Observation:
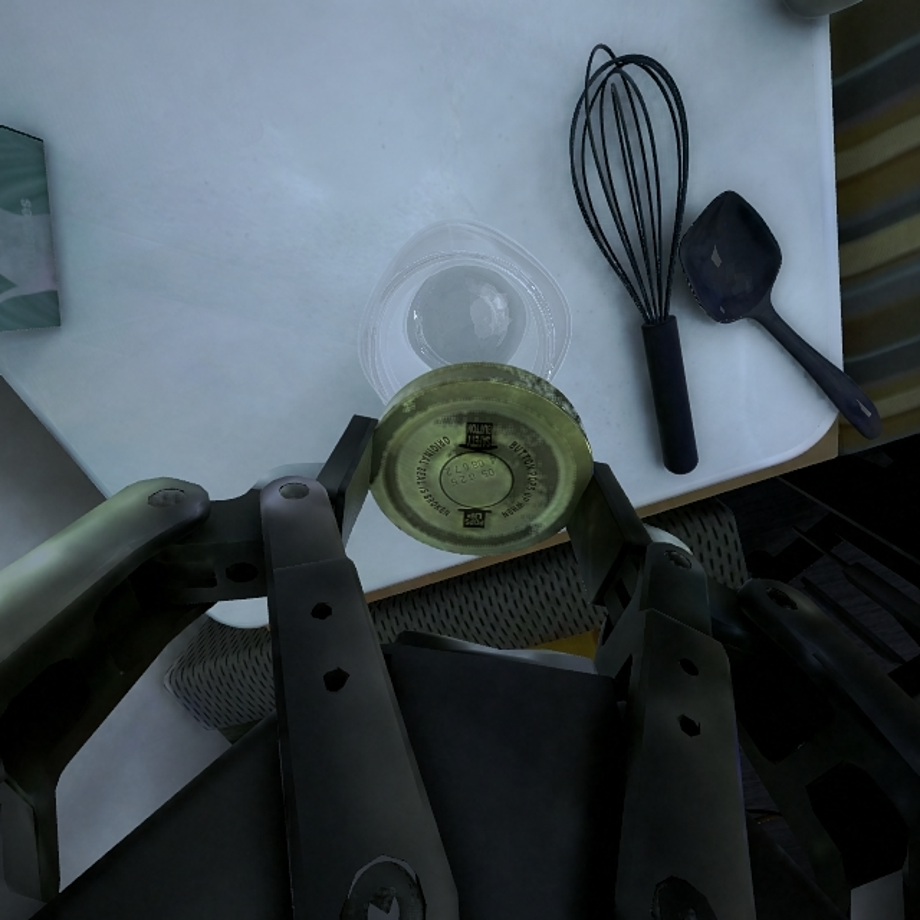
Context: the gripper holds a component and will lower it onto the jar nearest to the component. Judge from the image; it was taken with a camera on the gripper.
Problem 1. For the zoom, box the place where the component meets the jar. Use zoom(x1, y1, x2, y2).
zoom(180, 150, 720, 690)
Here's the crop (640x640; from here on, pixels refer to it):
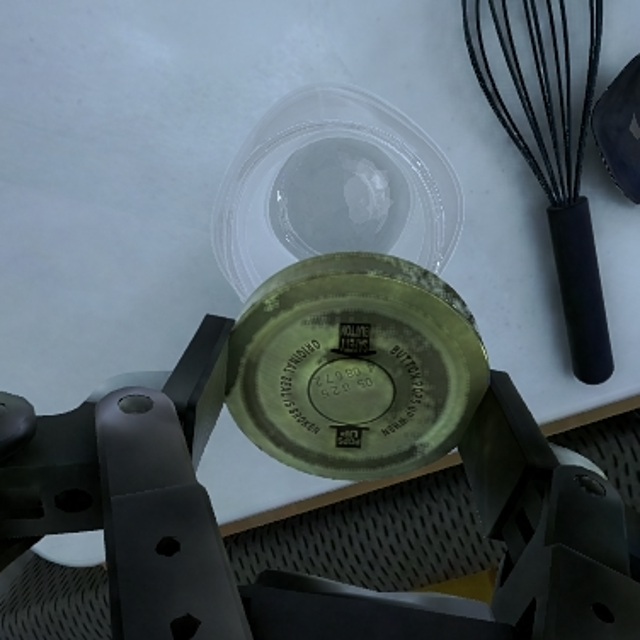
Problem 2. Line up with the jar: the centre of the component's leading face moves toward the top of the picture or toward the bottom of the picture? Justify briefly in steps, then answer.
Leading end at x=353, y=368, jar at x=332, y=246
Gap along the axis ≈ 14.2 mm
Pushed straight on, it lands at x=352, y=349
Its miss has a component of 103.2 px toward the bottom of the picture
Scale that way ≈ 3.5 px/mm
Offset = 103.2 / 3.5 = 29.5 mm
So: up
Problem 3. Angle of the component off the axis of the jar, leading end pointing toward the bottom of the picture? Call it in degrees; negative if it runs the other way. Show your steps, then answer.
Leading end at x=353, y=368
10 mm back along its center line: x=352, y=393
If it were straight, that would be at x=354, y=385
The difference has a component of 8.8 px toward the bottom of the picture
At about 3.69 px/mm, that's 8.8 / 3.69 = 2.4 mm
Its rear end leans asin(2.4 / 10) = 14° that way, so its leading end points toward the top of the picture
So: -14
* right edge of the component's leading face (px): x=480, y=372
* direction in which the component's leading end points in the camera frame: [0.06, -0.60, 0.80]
